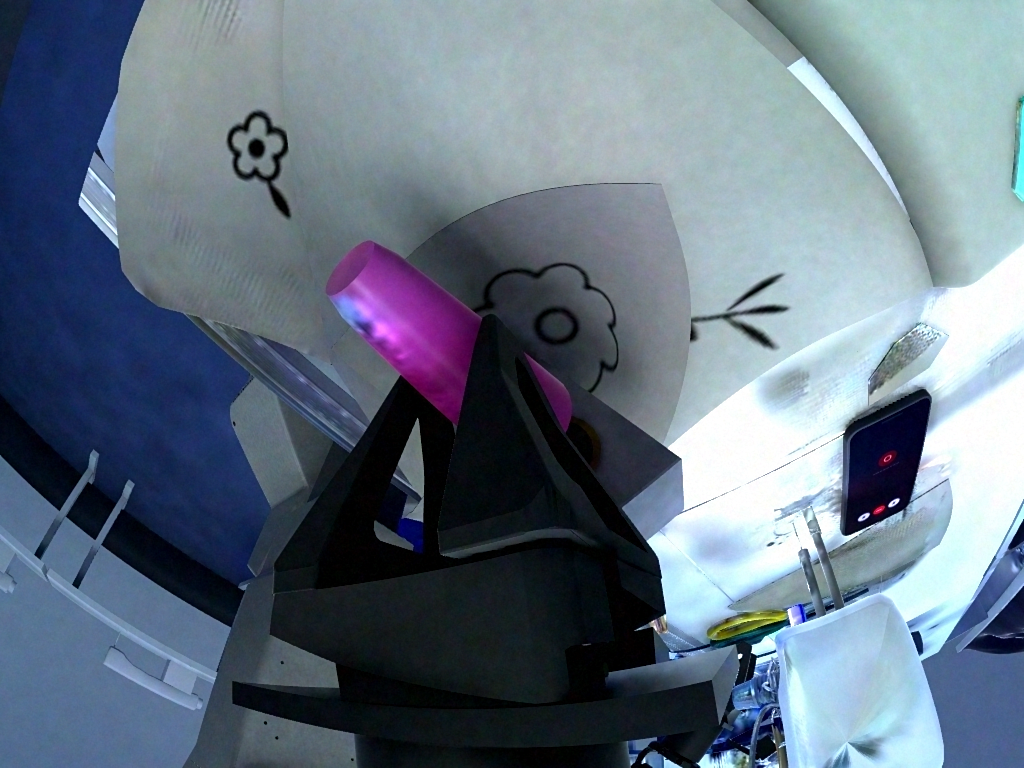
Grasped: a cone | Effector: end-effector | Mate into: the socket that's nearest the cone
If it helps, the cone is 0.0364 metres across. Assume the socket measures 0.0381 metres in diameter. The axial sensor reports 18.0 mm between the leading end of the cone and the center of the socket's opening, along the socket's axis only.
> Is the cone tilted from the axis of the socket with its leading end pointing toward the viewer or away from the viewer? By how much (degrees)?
12 degrees away
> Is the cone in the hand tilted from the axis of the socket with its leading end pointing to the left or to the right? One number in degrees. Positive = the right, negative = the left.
17
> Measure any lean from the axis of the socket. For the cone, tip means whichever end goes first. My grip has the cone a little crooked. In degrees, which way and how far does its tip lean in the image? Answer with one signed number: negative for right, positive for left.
-17°
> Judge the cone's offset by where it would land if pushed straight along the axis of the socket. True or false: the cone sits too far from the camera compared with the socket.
True
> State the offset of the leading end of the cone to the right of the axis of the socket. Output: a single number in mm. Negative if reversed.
-0.9
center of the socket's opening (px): (543, 455)
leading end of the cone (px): (525, 418)
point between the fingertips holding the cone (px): (460, 349)
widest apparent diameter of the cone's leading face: 102 px
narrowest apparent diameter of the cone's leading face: 77 px
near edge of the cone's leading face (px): (544, 457)
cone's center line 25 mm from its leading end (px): (486, 385)
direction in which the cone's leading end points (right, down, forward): [0.52, 0.48, 0.70]
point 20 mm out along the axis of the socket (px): (528, 419)
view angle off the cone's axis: 41 degrees
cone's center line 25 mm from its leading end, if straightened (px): (503, 365)
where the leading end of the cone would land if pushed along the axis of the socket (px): (539, 451)
